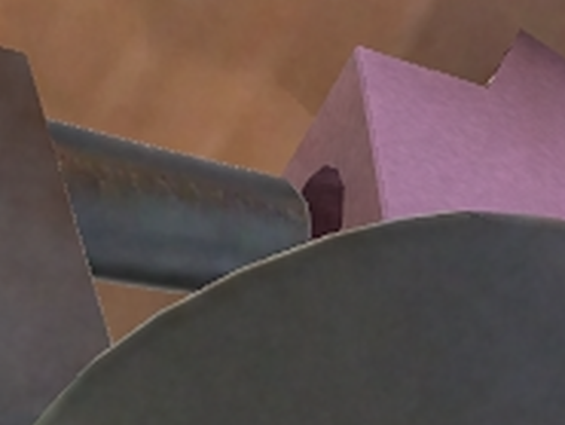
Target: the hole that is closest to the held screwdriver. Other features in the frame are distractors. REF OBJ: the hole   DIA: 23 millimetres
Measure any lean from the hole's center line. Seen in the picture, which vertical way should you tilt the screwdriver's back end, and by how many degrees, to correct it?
Up, 5°

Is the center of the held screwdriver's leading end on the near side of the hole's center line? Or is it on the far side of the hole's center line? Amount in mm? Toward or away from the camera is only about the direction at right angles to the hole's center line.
Far side, 4.3 mm

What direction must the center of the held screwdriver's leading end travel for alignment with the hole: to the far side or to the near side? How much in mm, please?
Near side, 4.3 mm

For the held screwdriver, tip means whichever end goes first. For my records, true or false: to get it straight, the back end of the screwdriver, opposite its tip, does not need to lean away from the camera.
False
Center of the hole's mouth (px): (305, 245)
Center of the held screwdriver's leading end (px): (281, 242)
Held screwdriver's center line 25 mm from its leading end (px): (121, 212)
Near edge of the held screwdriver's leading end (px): (316, 249)
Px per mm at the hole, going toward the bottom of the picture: 7.4
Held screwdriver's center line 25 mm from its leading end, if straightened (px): (110, 191)
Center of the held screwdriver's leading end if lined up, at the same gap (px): (292, 242)
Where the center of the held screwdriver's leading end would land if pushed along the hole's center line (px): (294, 245)
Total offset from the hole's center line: 4.3 mm
